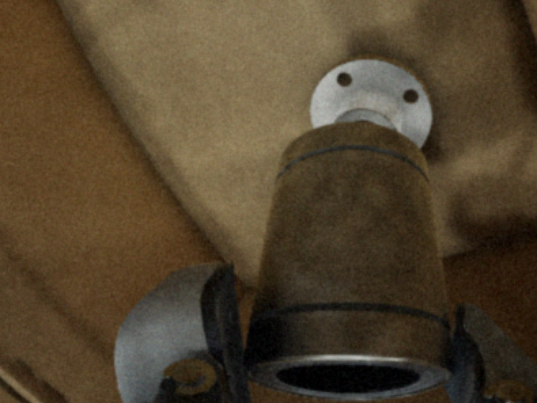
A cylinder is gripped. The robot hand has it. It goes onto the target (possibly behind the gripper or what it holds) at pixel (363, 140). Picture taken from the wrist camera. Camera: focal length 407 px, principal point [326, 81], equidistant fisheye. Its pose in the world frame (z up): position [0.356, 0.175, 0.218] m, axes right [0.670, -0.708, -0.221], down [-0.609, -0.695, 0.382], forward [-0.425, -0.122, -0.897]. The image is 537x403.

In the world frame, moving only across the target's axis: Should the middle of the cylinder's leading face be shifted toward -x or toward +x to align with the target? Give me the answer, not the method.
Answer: -x
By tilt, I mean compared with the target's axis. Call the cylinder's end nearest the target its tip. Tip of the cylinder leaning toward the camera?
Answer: Yes
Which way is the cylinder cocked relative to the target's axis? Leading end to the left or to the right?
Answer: Left
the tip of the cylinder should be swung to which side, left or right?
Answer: right
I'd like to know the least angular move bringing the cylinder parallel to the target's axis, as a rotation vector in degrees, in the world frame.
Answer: [-15, 2, 0]
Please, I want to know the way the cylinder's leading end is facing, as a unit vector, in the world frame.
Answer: [0.04, 0.26, -0.96]
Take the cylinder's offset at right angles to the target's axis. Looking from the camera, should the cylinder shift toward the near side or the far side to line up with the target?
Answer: Far side
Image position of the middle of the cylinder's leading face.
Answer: [352, 176]
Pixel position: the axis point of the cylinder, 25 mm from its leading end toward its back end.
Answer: [351, 238]
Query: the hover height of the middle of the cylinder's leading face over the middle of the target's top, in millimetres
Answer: 27.1
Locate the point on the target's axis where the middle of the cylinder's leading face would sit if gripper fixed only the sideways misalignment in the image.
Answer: [352, 180]
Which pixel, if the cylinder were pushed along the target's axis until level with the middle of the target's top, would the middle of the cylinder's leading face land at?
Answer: [363, 137]
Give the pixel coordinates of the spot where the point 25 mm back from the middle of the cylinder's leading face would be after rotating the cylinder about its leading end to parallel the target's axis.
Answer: [337, 225]
